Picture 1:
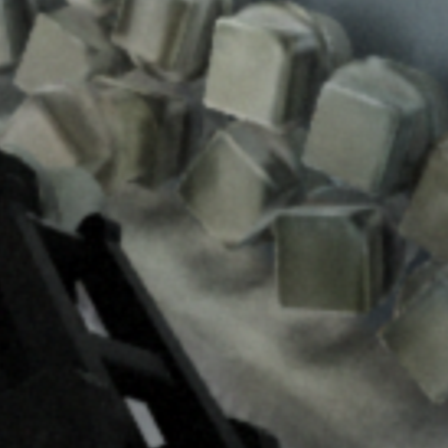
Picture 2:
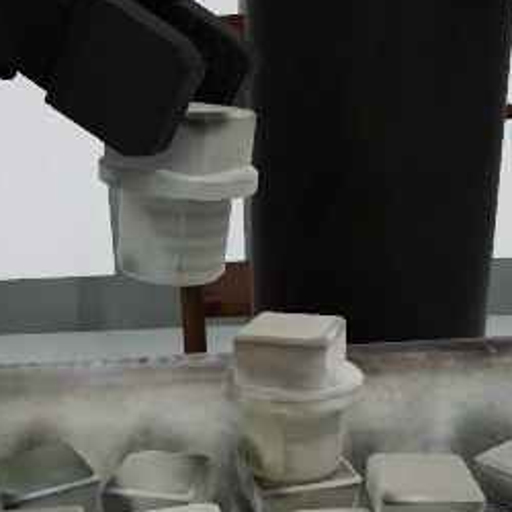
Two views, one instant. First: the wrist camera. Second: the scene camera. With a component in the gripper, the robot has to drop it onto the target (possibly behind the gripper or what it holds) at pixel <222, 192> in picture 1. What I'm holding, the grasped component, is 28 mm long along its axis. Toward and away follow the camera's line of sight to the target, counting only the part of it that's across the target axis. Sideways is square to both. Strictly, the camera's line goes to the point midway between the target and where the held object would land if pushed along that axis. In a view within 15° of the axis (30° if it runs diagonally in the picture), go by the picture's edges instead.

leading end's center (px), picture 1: [73, 221]
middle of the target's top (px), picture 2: [159, 468]
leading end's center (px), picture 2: [170, 270]
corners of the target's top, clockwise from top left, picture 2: [133, 445], [215, 452], [189, 496], [98, 486]
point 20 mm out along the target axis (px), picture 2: [152, 375]
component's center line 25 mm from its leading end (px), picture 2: [181, 127]
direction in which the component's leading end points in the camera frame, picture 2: [-0.08, 0.90, 0.42]
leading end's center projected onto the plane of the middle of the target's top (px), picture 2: [182, 467]
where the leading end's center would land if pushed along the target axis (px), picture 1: [204, 181]
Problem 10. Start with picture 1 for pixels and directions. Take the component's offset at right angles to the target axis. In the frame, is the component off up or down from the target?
up
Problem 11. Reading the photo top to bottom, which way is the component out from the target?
Toward the top
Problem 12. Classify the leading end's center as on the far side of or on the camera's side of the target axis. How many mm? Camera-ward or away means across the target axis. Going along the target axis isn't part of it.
far side, 3 mm
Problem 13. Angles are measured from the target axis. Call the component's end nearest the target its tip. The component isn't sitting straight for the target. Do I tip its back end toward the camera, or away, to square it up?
Toward
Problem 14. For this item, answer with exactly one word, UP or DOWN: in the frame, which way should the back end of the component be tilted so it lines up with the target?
DOWN
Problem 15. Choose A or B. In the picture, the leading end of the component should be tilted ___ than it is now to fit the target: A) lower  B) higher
B
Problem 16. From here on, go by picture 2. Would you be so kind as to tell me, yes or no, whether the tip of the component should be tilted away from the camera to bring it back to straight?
No
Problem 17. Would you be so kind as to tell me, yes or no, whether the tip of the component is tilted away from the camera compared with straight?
Yes
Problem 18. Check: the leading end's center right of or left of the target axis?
right
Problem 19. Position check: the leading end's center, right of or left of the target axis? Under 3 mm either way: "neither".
right
